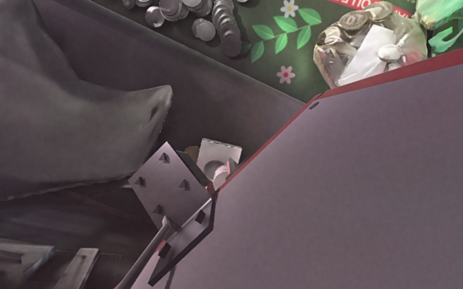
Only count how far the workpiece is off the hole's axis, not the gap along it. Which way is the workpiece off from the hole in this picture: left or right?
right
